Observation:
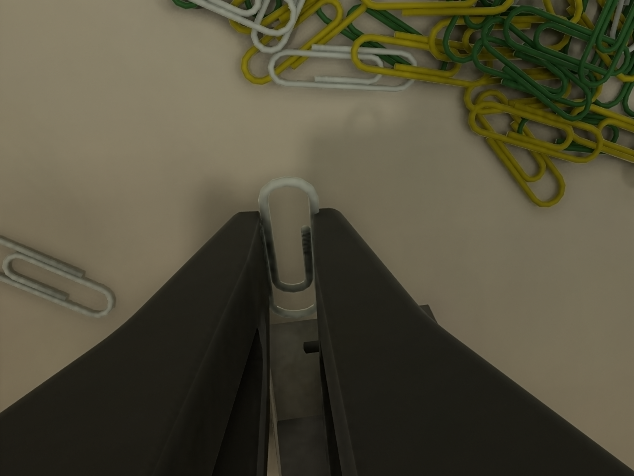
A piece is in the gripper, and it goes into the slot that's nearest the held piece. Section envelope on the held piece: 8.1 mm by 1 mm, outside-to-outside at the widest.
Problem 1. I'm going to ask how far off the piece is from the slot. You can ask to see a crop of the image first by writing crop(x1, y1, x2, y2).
crop(110, 80, 450, 420)
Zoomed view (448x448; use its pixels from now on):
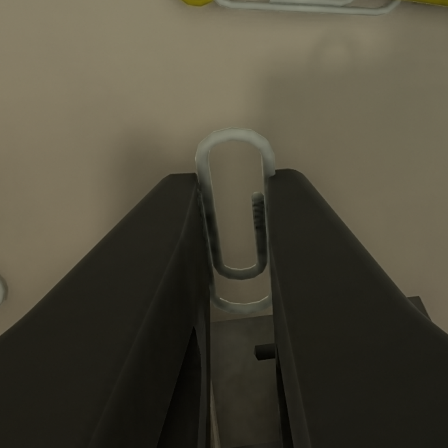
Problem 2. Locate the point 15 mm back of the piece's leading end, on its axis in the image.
x=236, y=230
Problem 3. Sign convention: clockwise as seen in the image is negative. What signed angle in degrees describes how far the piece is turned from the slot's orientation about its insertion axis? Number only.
-7
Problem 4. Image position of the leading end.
x=245, y=311
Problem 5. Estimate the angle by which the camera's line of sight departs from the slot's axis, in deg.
48°
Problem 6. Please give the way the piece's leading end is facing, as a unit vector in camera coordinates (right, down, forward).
[0.04, 0.62, 0.79]
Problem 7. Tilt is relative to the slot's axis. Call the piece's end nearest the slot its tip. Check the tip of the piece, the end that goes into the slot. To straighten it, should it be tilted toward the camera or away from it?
Toward the camera
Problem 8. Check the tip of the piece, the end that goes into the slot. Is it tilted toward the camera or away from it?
Away from it
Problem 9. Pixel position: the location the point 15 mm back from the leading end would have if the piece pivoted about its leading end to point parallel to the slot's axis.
x=238, y=196
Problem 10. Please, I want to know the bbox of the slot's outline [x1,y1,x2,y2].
[253, 336, 335, 359]
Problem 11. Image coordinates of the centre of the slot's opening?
x=294, y=347
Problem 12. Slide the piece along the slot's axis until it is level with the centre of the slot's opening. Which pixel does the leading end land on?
x=248, y=352
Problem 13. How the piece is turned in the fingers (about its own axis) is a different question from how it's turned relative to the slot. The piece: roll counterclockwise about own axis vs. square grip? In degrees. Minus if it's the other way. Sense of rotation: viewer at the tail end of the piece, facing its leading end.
0
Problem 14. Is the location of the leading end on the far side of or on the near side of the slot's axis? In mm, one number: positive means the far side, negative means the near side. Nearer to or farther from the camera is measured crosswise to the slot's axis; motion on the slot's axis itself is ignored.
-0.4
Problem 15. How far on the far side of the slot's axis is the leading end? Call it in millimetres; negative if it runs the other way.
-0.4
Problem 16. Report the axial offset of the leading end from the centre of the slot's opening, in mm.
6.0 mm
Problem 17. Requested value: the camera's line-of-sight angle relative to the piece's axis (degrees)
31°
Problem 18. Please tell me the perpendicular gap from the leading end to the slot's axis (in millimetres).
5.4 mm
